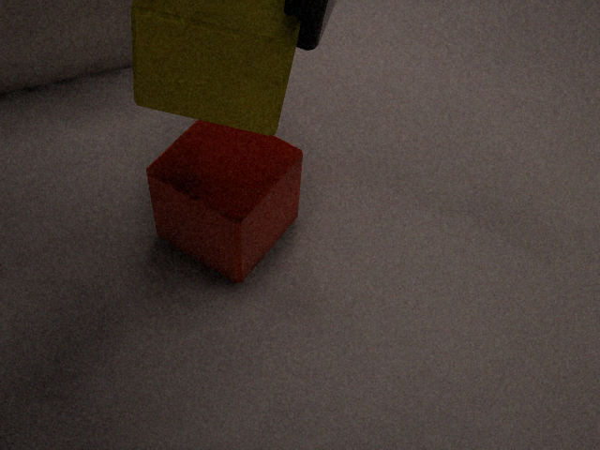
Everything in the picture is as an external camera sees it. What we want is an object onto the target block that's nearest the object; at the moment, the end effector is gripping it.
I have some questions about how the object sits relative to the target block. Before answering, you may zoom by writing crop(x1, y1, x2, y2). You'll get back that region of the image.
crop(80, 10, 440, 370)
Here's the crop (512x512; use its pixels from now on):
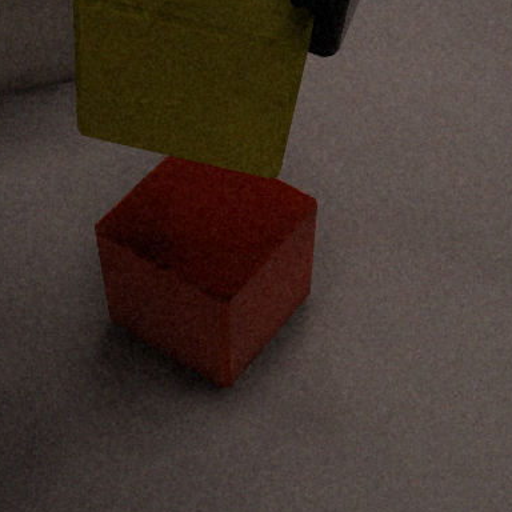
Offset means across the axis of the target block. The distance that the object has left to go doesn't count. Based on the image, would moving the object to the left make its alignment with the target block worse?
Yes
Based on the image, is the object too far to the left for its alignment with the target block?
Yes
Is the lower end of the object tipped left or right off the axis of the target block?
Left
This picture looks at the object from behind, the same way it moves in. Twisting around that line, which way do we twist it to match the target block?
Clockwise.
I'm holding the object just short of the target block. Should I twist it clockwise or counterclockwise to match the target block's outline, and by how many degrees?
Clockwise, 25 degrees.
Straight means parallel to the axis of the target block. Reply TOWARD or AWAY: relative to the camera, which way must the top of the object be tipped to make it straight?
AWAY
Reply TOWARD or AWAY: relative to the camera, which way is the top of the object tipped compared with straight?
TOWARD
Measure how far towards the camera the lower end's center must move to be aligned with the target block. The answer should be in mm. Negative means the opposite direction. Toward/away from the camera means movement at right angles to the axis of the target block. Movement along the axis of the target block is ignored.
-2
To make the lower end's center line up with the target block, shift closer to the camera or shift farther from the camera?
Farther
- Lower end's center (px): (197, 85)
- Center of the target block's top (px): (207, 212)
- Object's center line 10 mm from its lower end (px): (202, 39)
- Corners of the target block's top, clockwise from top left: (88, 226), (190, 129), (321, 197), (226, 305)
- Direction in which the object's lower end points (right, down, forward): [-0.16, 0.50, 0.85]
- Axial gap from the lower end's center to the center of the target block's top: 32 mm
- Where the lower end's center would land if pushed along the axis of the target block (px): (203, 221)
